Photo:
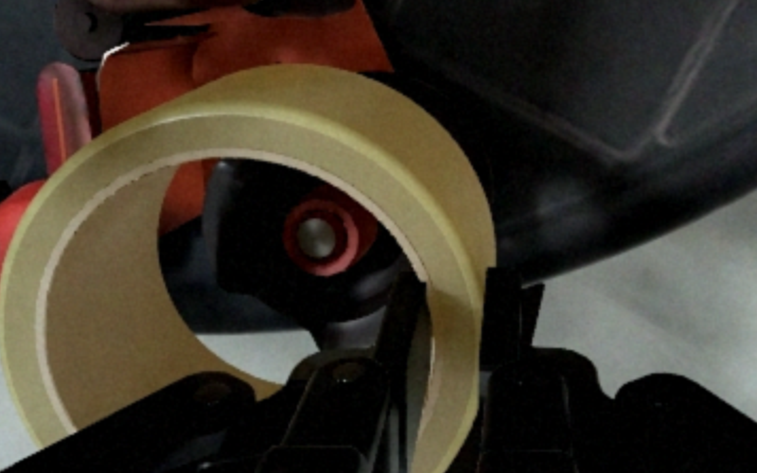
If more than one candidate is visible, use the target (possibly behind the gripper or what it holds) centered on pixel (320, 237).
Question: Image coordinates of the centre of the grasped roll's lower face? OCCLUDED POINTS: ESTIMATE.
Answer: [305, 250]
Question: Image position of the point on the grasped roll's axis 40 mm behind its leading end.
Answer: [254, 324]
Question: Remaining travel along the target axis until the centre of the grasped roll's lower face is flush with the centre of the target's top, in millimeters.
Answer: 13.7 mm
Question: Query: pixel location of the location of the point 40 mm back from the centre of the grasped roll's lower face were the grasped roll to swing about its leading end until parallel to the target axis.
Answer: [231, 312]
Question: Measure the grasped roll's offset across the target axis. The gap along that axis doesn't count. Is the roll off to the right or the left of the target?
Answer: It's off to the right.
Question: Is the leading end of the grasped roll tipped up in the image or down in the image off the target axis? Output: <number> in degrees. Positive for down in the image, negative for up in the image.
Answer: -4
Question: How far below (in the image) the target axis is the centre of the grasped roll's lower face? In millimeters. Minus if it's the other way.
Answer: -1.0
